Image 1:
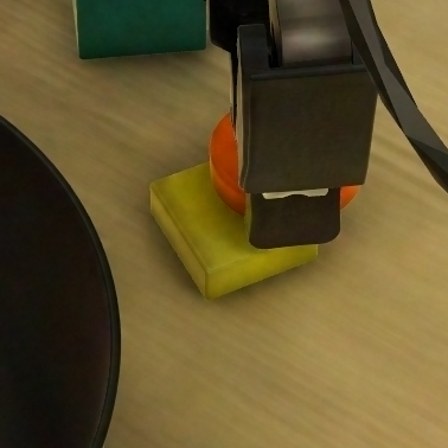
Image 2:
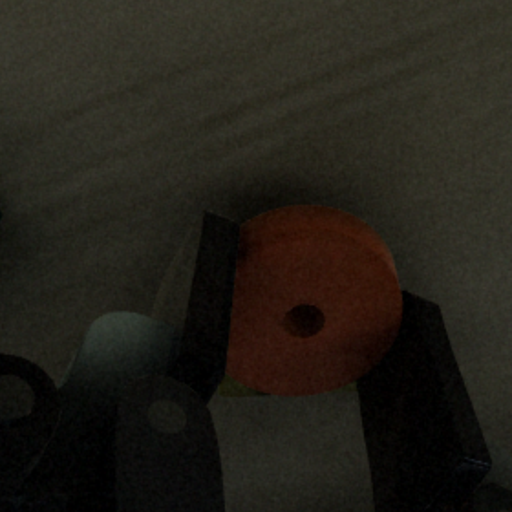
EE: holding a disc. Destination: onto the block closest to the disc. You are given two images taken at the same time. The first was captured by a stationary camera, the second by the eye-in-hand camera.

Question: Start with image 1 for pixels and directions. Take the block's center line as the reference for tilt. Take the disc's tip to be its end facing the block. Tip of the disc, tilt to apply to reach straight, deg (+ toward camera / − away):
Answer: -3°

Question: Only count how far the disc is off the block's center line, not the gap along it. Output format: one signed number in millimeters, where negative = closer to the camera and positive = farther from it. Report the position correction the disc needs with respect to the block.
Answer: -9

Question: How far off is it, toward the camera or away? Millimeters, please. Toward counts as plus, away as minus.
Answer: -9 mm

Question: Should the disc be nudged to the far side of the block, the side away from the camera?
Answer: No

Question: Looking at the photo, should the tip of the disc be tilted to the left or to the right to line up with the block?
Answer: To the left.

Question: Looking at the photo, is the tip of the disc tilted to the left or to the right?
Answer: To the right.

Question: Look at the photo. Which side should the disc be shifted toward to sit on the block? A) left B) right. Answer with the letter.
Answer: A

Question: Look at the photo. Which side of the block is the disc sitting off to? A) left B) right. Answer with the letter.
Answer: B

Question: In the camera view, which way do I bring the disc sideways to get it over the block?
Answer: To the left
